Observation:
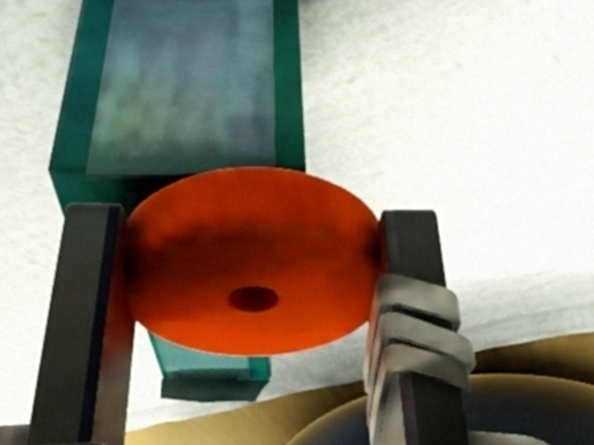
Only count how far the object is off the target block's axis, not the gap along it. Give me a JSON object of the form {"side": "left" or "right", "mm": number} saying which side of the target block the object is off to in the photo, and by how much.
{"side": "right", "mm": 9.9}
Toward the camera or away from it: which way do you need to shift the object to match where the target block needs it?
Away
